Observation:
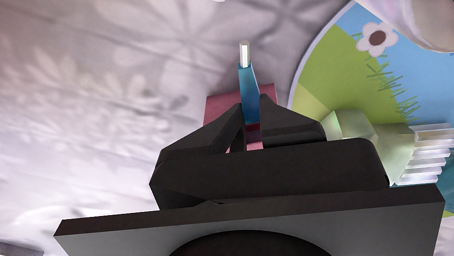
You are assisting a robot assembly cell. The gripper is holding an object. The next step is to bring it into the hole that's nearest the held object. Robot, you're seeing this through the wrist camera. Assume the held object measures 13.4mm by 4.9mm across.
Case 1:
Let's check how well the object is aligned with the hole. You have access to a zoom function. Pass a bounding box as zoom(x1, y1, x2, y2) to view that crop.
zoom(200, 50, 320, 170)
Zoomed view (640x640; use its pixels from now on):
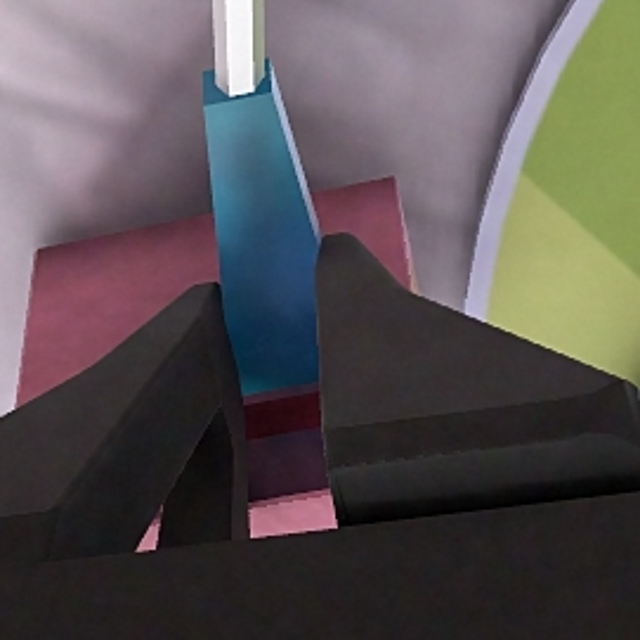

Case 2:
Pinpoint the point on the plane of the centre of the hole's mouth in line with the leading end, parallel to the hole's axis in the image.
[297, 389]

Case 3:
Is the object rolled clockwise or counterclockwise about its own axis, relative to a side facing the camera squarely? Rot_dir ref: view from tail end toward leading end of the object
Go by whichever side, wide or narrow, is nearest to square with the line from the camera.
clockwise

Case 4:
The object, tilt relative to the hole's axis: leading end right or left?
left

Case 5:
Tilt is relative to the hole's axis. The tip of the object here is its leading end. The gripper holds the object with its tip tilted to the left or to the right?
The tip is tilted to the left.

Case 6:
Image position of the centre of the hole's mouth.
[302, 412]

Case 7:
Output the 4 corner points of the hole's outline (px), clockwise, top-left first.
[235, 406], [367, 382], [371, 417], [236, 442]

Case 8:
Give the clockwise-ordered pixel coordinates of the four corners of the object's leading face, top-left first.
[230, 363], [354, 349], [357, 383], [231, 397]

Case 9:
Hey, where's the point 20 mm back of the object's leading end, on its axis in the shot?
[269, 237]

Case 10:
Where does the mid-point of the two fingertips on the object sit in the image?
[281, 312]

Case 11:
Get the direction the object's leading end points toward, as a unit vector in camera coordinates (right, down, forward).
[0.18, 0.65, 0.74]

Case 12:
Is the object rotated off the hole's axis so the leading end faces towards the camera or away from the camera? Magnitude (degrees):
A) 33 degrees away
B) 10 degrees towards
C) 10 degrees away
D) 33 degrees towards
C

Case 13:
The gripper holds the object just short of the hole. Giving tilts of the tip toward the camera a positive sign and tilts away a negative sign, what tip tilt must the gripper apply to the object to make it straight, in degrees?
+10°

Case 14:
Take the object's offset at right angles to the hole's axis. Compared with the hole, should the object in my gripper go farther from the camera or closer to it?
It should go closer to the camera.

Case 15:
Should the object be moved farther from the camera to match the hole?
No
